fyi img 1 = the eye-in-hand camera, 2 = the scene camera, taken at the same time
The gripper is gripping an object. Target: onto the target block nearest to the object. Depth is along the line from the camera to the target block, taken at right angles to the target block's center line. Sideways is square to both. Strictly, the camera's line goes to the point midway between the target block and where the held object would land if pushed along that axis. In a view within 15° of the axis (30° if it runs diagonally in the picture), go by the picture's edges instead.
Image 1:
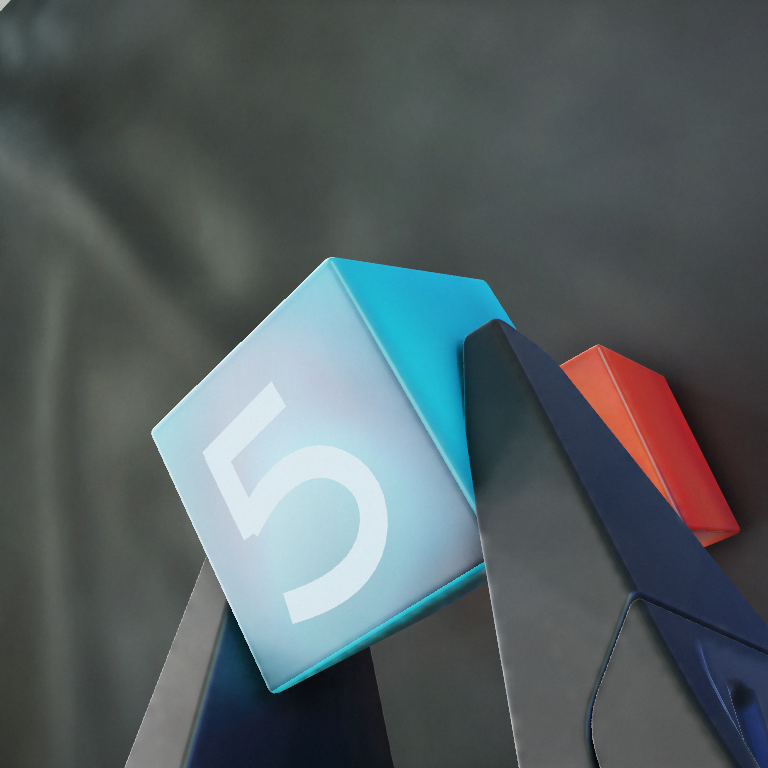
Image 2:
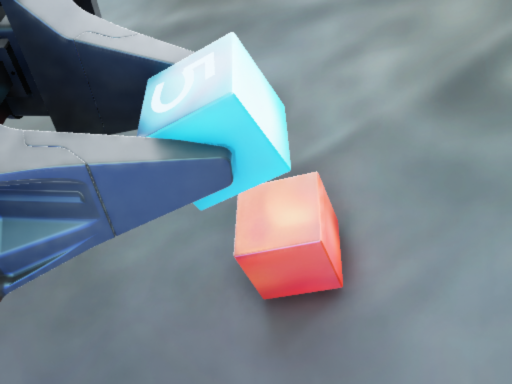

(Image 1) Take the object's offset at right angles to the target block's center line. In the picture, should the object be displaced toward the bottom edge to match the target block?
Yes

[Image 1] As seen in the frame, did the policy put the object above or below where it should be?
Above

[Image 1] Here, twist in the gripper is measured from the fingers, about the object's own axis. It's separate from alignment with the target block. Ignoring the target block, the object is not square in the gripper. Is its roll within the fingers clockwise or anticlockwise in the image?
Anticlockwise

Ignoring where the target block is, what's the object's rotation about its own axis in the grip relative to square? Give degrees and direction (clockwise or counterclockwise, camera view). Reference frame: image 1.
8° counterclockwise

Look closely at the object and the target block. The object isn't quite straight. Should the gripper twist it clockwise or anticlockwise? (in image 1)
clockwise

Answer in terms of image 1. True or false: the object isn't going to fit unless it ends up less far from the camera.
False

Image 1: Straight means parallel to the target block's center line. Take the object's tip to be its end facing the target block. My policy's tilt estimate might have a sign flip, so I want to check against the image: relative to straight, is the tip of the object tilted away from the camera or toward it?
The tip is tilted away from the camera.

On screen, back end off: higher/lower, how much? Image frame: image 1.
Lower, 11°

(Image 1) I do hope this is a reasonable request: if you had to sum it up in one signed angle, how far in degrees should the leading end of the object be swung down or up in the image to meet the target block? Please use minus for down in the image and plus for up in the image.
-11°

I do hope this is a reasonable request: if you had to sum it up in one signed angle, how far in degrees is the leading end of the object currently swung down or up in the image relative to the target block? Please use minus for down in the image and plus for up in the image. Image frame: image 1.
+11°
